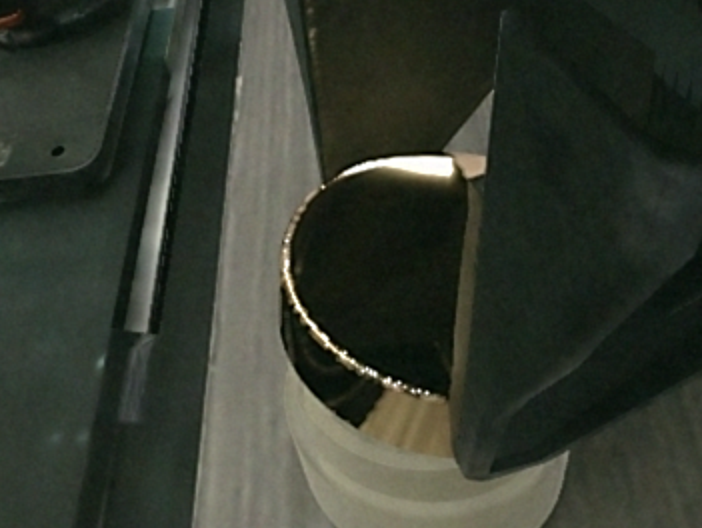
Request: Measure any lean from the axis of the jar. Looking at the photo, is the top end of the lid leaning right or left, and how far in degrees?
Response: Right, 10°
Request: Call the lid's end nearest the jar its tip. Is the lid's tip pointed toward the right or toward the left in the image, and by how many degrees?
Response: Toward the left, 10°
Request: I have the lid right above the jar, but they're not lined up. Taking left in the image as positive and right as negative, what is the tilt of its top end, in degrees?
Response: -10°
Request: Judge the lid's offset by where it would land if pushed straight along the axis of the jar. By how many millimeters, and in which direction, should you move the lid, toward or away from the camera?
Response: 1.5 mm toward the camera
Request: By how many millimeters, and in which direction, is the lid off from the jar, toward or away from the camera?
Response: 1.5 mm away from the camera
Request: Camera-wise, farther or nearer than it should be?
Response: Farther
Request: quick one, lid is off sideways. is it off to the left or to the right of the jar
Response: to the right
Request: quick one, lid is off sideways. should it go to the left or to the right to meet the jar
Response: to the left
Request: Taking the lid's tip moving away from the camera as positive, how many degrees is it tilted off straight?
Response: -5°
